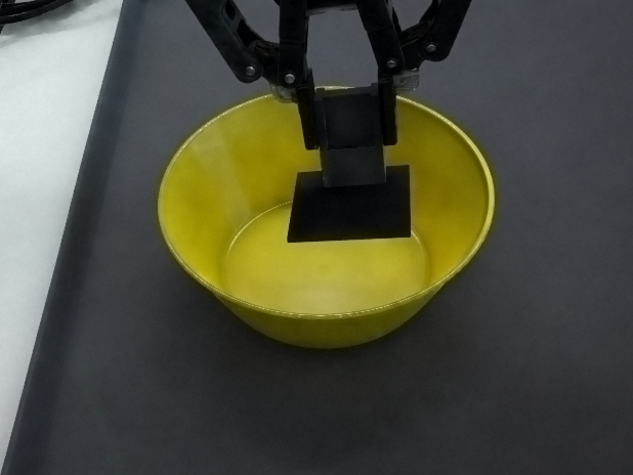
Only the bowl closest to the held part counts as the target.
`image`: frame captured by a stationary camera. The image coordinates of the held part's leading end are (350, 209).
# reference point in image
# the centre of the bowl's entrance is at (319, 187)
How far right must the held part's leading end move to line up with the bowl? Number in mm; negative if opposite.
-15.8
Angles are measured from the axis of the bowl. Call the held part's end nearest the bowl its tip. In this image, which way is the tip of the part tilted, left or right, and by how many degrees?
Right, 4.2 degrees
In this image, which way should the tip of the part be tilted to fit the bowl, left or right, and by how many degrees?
Left, 4.2 degrees
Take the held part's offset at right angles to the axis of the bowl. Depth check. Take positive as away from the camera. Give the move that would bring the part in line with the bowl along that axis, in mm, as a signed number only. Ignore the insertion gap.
+28.6
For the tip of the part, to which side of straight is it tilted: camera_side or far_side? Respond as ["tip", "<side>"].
["tip", "camera_side"]
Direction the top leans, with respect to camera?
Away from the camera.
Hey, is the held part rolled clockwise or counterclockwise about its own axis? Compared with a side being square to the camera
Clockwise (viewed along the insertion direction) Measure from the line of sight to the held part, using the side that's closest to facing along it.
Clockwise
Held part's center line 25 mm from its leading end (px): (346, 165)
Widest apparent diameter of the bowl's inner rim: 325 px
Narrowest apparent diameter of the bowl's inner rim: 225 px
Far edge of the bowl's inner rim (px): (318, 88)
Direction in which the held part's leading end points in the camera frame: [0.20, 0.86, 0.46]
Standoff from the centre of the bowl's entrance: 11.8 mm
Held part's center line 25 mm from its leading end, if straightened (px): (350, 173)
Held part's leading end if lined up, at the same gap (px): (318, 172)
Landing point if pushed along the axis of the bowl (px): (351, 225)
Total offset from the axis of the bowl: 32.7 mm
